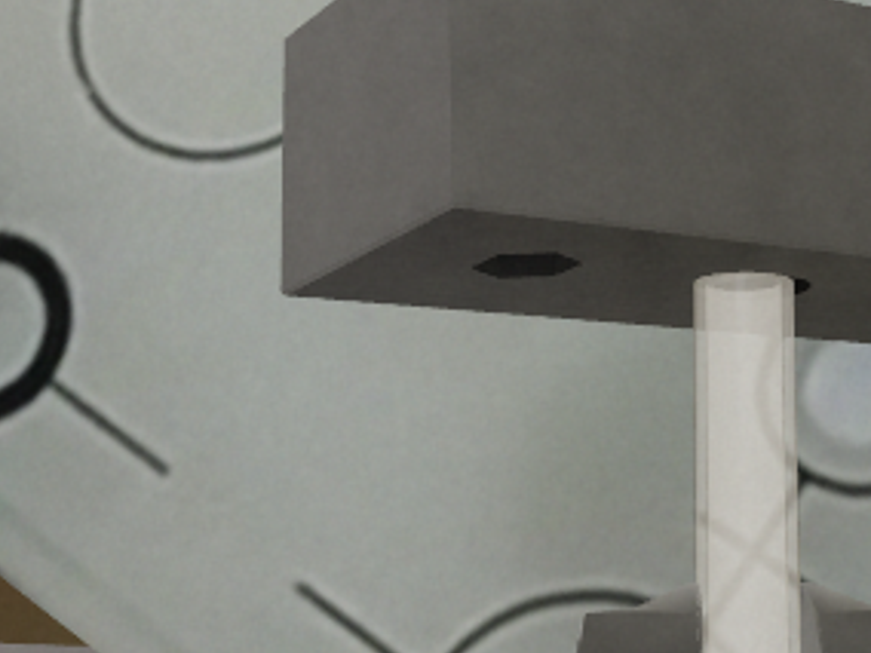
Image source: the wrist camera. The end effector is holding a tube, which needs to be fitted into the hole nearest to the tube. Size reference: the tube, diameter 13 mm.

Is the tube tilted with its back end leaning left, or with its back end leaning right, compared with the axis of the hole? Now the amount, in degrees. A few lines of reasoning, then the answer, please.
Leading end at x=743, y=282
30 mm back along its center line: x=746, y=519
If it were straight, that would be at x=760, y=518
The difference has a component of 13.8 px left
At about 8.03 px/mm, that's 13.8 / 8.03 = 1.7 mm
Its back end leans asin(1.7 / 30) = 3° that way, so its leading end points right
=> left, 3°
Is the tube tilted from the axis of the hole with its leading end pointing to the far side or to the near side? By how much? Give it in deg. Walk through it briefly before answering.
If it were straight, the tube would be seen about 77° from end-on
It's seen about 78° from end-on
Its back end leans 78 - 77 = 1° to the far side, so its leading end points to the near side
=> near side, 1°
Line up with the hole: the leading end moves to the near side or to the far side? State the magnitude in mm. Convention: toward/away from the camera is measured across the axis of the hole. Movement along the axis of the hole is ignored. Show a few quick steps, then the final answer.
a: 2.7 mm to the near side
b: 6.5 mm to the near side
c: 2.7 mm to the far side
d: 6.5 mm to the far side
Leading end at x=743, y=282, hole at x=759, y=289
Gap along the axis ≈ 0.5 mm
Pushed straight in, it lands at x=743, y=279
Its miss has a component of 11.1 px to the near side
Scale that way ≈ 1.7 px/mm
Offset = 11.1 / 1.7 = 6.5 mm
=> d
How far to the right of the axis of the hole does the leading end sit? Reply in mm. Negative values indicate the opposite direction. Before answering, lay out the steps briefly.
Leading end at x=743, y=282, hole at x=759, y=289
Gap along the axis ≈ 0.5 mm
Pushed straight in, it lands at x=743, y=279
Its miss has a component of 16.1 px left
Scale that way ≈ 7.59 px/mm
Offset = 16.1 / 7.59 = 2.1 mm
=> -2.1
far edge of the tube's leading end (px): x=744, y=292
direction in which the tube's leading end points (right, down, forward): [-0.01, -0.95, 0.32]
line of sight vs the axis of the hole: 77°
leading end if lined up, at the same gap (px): x=760, y=292
